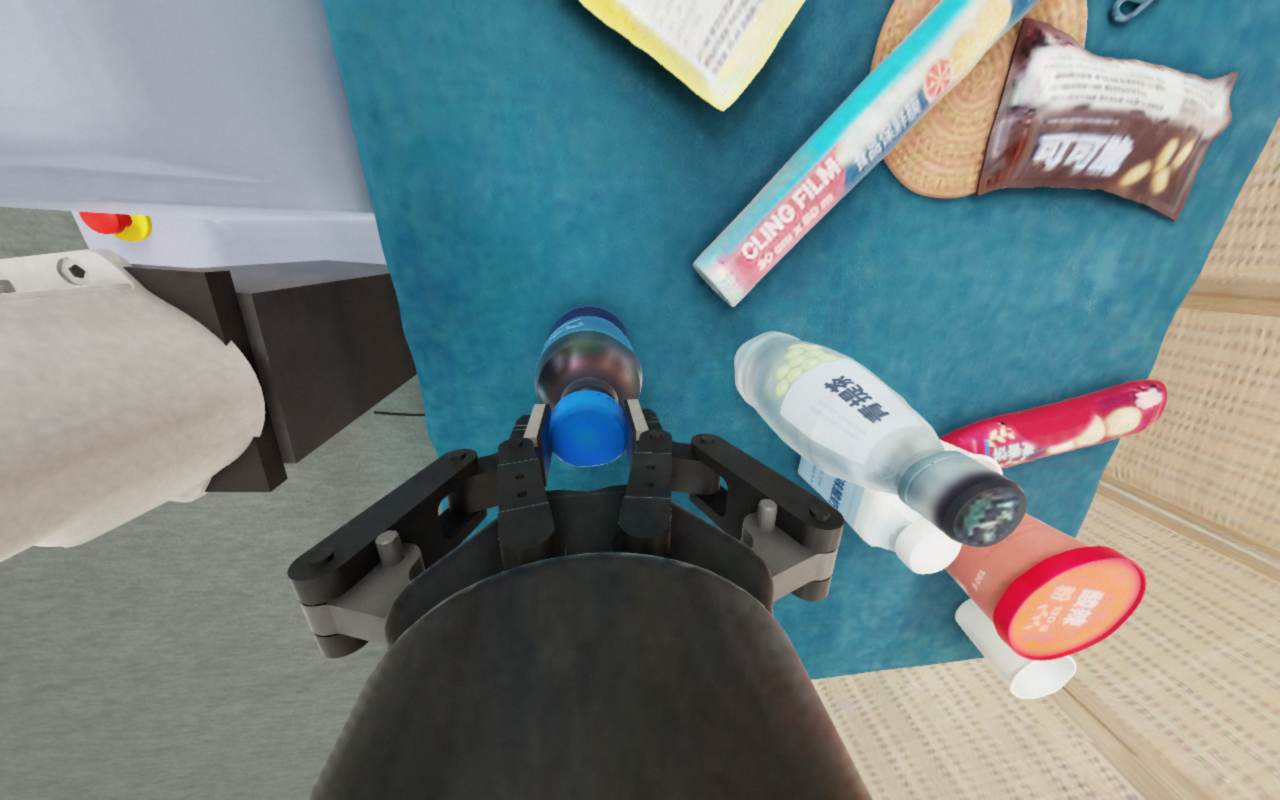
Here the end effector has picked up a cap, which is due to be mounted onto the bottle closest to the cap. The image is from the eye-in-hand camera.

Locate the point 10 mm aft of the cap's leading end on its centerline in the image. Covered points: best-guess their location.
(588, 434)
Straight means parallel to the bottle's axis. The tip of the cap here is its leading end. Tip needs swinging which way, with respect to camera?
Away from the camera.
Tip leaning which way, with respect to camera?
Toward the camera.
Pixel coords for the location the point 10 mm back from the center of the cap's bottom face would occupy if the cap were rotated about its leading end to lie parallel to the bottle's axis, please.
(587, 432)
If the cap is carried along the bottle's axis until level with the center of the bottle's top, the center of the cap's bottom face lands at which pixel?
(588, 417)
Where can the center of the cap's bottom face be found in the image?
(588, 422)
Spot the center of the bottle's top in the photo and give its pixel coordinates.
(589, 414)
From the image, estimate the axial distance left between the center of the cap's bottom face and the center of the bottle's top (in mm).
5.8
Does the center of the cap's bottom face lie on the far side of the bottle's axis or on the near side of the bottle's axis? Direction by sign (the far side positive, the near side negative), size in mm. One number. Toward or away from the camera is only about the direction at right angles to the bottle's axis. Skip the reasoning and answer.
1.9
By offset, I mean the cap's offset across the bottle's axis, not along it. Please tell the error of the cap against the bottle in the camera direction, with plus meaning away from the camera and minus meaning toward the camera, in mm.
+1.9 mm
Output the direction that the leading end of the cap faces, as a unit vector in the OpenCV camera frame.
[-0.11, -0.47, 0.88]
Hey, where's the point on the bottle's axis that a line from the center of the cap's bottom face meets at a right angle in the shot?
(589, 419)
